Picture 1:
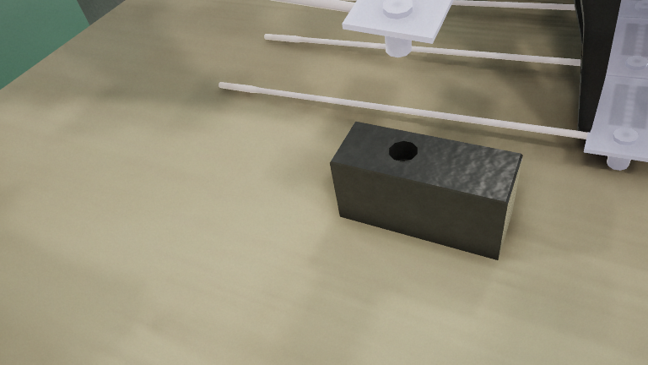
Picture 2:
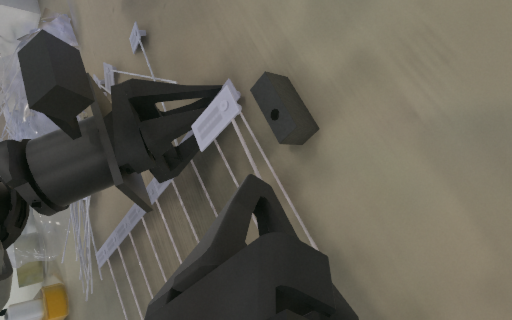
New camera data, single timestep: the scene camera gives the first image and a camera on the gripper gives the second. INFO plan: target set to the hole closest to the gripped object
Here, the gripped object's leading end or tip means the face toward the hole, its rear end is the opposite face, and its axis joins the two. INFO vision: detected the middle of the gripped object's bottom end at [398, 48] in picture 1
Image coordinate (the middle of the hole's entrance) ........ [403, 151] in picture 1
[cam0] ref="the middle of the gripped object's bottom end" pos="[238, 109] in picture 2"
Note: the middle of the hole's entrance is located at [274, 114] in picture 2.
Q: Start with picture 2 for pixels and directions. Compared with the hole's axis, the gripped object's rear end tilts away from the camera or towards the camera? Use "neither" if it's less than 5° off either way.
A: neither
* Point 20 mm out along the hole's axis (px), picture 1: [400, 93]
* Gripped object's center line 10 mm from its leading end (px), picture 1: [397, 12]
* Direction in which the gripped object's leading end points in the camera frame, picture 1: [0.13, 0.60, 0.79]
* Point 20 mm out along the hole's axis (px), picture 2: [253, 112]
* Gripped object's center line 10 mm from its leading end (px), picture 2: [225, 106]
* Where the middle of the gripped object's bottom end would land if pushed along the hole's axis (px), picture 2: [275, 114]
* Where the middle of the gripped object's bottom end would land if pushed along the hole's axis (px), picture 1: [403, 151]
